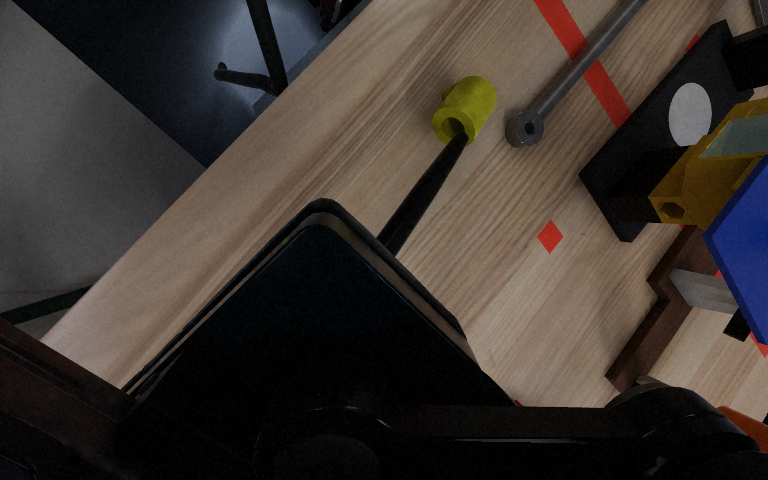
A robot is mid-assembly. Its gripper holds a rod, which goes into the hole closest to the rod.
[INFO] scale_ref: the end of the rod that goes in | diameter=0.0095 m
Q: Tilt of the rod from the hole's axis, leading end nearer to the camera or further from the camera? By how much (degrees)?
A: 5 degrees further

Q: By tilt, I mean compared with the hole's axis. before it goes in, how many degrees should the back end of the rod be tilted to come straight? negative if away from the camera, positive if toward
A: -5°

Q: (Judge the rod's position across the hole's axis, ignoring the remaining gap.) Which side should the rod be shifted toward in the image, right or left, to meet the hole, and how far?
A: Left, 7.1 mm

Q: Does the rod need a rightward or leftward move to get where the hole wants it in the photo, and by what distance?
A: Leftward, 7.1 mm

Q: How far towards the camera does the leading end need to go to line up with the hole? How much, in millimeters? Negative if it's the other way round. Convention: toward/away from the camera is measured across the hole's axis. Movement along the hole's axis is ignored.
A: -4.5

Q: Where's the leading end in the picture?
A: (463, 136)

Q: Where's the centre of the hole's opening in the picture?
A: (452, 128)

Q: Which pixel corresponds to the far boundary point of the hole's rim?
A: (447, 136)

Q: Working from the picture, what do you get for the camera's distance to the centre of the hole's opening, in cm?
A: 20.0 cm

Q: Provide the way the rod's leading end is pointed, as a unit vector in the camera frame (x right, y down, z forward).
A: [0.50, -0.71, 0.50]

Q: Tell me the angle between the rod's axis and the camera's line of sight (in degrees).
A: 38

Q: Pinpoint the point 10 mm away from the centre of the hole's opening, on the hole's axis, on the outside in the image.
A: (444, 139)

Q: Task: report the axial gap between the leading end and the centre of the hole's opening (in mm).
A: 5.0

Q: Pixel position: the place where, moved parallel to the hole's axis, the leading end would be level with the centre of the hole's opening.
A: (466, 130)
